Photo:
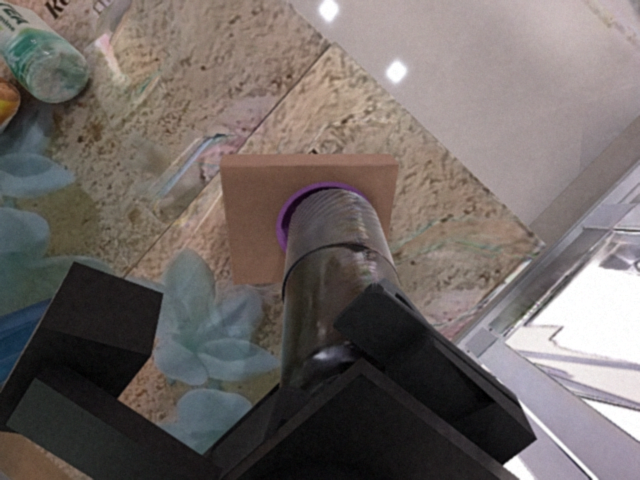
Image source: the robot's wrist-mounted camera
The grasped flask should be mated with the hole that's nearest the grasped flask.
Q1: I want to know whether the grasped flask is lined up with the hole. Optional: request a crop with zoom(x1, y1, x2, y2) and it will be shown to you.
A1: zoom(210, 130, 510, 430)
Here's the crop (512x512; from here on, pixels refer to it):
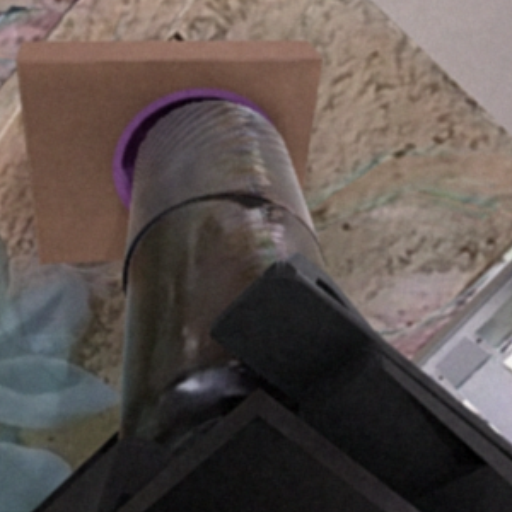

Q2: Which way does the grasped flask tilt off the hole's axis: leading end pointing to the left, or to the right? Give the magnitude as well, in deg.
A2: 5° right

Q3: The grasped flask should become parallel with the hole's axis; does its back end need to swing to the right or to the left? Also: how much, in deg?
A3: 5° right

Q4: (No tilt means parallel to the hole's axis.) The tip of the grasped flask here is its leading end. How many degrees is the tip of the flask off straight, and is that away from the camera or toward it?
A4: 6°, away from the camera

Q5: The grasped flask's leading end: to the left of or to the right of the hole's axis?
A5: right

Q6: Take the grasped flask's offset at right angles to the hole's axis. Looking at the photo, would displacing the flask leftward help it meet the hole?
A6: Yes
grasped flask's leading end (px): [212, 173]
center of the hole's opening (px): [198, 168]
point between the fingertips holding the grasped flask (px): [234, 344]
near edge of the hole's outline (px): [178, 99]
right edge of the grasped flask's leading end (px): [288, 154]
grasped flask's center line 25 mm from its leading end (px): [215, 196]
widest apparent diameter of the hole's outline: 154 px
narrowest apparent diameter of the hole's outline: 132 px
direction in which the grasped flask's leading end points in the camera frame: [-0.02, -0.46, 0.89]
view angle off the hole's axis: 31°
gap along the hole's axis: 7.9 mm
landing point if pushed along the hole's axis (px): [210, 166]
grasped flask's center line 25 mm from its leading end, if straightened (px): [220, 199]
